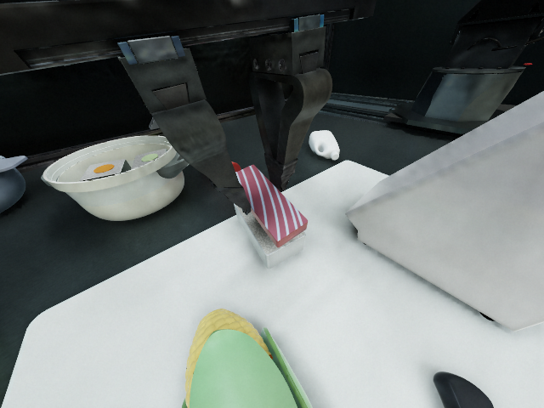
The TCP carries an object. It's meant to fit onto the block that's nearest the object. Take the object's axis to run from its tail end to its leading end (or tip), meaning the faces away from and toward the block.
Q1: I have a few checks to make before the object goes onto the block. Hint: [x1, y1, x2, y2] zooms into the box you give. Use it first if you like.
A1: [210, 170, 350, 310]
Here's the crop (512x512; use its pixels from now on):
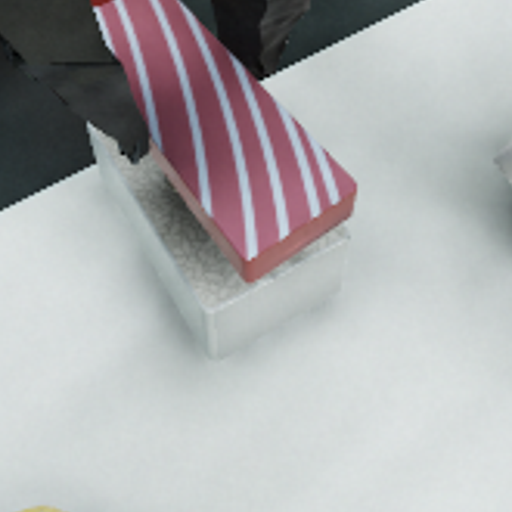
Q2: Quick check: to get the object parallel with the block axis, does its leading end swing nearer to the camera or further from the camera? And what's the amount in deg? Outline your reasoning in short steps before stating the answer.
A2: If it were straight, the object would be seen about 49° from end-on
It's seen about 38° from end-on
Its tail end leans 49 - 38 = 11° nearer to the camera, so its leading end points further from the camera
Answer: nearer, 11 degrees
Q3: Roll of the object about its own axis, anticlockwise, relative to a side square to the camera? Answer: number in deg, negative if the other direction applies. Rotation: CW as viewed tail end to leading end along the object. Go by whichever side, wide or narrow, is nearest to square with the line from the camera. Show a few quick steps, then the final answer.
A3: Across its leading end, its midline runs from [148, 153] to [246, 97]
Square to the camera, that would run from [141, 134] to [255, 114]
So it's rolled about 24° anticlockwise
Answer: 24
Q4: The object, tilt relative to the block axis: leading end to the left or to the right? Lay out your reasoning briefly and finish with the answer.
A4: Leading end at [198, 124]
10 mm back along its center line: [193, 96]
If it were straight, that would be at [195, 89]
The difference has a component of 2.2 px to the left
At about 4.66 px/mm, that's 2.2 / 4.66 = 0.5 mm
Its tail end leans asin(0.5 / 10) = 3° that way, so its leading end points to the right
Answer: right
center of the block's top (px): [203, 168]
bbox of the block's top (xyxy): [81, 71, 356, 313]
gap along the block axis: 13.9 mm
